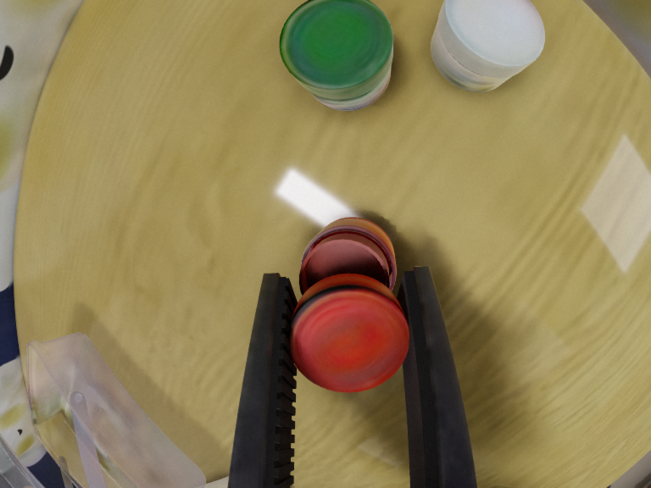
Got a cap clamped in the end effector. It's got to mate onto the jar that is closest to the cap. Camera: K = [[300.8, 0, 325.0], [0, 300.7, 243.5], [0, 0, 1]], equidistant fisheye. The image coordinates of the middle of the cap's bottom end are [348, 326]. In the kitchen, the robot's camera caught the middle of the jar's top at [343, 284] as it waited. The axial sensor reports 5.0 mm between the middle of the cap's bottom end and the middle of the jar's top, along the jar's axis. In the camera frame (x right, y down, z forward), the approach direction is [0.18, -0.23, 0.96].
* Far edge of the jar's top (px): [332, 323]
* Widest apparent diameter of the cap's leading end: 110 px
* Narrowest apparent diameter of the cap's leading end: 99 px
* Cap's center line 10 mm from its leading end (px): [348, 341]
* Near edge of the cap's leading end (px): [363, 274]
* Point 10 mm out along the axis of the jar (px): [338, 297]
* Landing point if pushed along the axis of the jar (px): [350, 319]
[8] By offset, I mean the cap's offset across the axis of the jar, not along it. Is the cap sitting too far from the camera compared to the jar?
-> Yes
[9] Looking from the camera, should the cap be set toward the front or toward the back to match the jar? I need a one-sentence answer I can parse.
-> It should be set toward the front.
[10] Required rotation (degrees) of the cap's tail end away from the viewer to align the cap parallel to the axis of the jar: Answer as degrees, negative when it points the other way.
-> +6
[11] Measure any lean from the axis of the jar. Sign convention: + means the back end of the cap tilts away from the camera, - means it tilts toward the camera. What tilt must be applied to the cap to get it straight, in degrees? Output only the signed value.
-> +6
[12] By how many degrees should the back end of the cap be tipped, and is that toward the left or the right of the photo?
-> 6°, toward the left.
